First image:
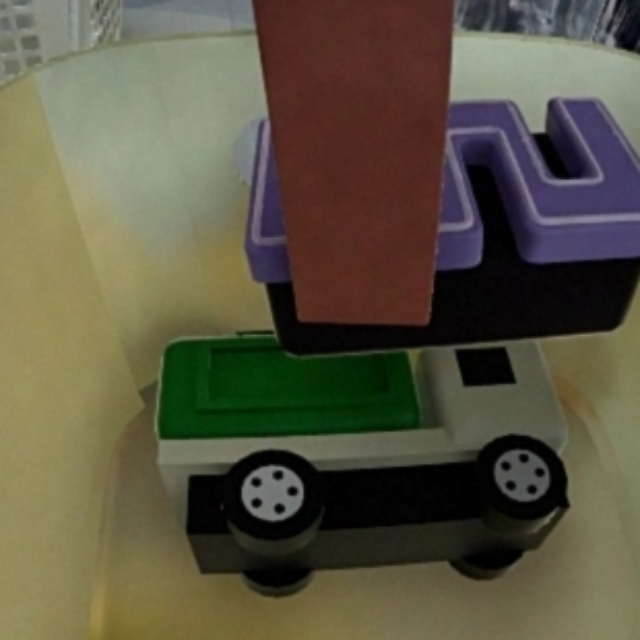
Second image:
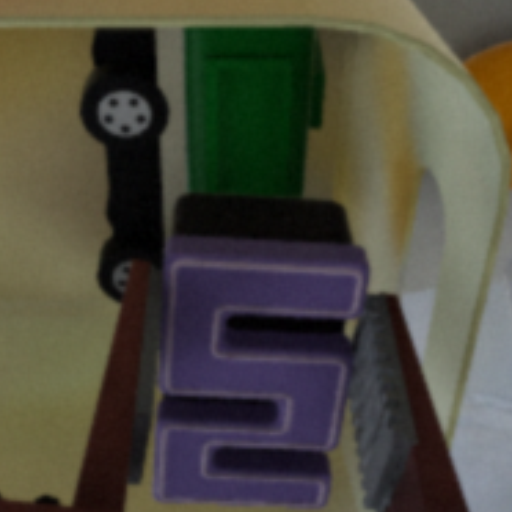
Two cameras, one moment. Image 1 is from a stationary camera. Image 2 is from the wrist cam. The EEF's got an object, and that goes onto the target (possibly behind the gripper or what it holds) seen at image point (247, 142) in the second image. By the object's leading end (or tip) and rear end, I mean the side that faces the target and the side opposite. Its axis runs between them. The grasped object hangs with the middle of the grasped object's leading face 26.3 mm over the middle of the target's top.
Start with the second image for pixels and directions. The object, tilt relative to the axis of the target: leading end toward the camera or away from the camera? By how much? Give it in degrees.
away, 7 degrees
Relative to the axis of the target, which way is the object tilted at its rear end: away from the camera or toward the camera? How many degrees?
toward, 7 degrees
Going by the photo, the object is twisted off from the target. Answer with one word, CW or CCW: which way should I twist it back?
CCW
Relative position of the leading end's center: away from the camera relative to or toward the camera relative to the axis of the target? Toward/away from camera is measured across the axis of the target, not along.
away
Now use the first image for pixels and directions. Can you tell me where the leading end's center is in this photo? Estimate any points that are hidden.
(445, 280)
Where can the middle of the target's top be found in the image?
(297, 370)
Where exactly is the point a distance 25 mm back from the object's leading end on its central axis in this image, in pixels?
(448, 177)
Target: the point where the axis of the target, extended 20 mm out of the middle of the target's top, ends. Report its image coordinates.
(297, 308)
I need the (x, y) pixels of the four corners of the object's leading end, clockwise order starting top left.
(289, 233), (571, 213), (621, 337), (283, 364)
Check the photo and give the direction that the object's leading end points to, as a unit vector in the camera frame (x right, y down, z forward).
[0.14, 0.68, 0.72]
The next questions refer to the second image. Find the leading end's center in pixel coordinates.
(248, 309)
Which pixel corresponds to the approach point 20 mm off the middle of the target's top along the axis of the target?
(250, 193)
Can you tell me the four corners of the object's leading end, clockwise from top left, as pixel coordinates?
(178, 187), (343, 196), (308, 413), (165, 406)
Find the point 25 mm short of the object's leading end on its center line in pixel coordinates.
(252, 379)
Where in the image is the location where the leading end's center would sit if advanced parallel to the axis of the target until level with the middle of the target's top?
(244, 237)
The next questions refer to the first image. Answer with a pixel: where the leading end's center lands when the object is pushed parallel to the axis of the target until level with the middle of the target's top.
(425, 364)
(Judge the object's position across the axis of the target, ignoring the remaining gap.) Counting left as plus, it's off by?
-28.5 mm
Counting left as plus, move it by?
28.5 mm
